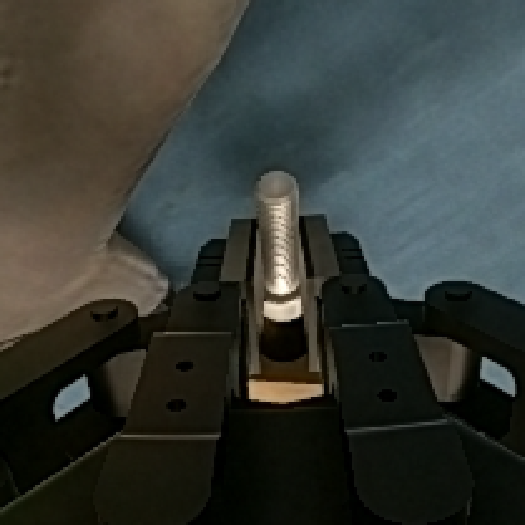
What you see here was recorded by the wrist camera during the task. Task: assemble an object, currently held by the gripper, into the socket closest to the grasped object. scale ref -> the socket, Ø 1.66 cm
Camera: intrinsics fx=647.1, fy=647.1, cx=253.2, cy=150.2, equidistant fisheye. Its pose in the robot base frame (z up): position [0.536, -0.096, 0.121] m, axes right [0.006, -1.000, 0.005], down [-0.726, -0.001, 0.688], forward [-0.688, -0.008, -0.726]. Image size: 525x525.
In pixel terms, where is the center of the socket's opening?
(285, 335)
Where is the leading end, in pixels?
(282, 297)
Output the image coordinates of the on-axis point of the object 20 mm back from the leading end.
(280, 259)
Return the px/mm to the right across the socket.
3.7
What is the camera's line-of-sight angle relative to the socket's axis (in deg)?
31°
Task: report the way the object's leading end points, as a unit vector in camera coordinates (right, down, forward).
[0.06, 0.68, 0.73]
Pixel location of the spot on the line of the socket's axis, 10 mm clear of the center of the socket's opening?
(279, 316)
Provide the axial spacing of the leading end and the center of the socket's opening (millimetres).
2 mm
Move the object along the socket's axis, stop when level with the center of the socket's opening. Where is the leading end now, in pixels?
(283, 302)
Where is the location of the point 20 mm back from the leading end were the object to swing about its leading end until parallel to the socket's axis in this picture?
(268, 256)
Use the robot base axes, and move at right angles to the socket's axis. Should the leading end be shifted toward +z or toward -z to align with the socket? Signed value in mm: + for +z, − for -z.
11
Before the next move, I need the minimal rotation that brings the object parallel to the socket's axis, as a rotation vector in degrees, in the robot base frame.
[-1, 3, 8]
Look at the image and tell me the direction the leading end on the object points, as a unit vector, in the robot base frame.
[-1.00, -0.07, -0.06]
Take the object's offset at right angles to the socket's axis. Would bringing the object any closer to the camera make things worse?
No
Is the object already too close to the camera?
No
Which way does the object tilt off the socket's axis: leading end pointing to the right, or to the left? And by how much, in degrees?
left, 7°
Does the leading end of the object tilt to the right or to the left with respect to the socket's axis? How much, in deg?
left, 7°
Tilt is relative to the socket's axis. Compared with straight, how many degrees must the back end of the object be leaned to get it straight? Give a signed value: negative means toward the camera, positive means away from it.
+6°
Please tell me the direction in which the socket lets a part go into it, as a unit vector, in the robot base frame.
[-0.98, -0.22, 0.00]
